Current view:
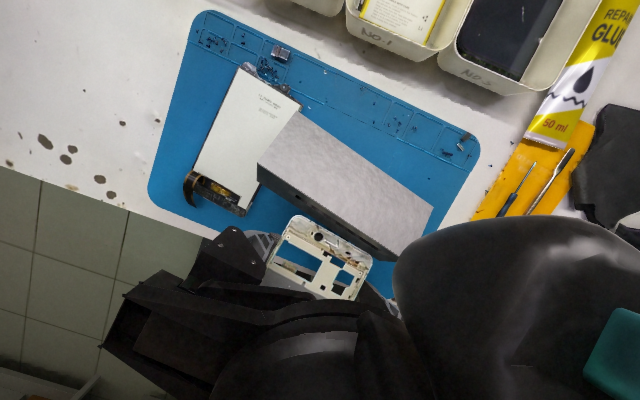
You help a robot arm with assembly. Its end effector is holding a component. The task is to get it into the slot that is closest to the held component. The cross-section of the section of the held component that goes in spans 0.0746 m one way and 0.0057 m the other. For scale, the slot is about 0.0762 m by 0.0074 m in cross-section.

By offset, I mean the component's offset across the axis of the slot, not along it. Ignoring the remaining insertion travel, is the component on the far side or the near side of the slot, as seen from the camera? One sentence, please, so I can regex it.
It is on the far side.

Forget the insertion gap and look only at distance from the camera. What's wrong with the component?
Too far from the camera.

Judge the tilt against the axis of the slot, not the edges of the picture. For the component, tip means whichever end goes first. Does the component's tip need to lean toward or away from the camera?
It needs to lean away from the camera.

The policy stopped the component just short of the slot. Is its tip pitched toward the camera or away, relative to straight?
Its tip is pitched toward the camera.

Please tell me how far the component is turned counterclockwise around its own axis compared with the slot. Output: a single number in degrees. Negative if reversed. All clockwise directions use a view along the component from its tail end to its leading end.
1

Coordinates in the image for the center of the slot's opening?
[338, 224]

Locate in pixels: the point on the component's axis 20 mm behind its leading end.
[323, 257]

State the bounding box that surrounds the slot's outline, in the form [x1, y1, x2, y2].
[294, 194, 382, 251]

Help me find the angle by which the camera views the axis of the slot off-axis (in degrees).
75

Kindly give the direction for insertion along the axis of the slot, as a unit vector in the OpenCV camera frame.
[0.50, -0.81, 0.31]

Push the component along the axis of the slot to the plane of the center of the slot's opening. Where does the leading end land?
[338, 229]
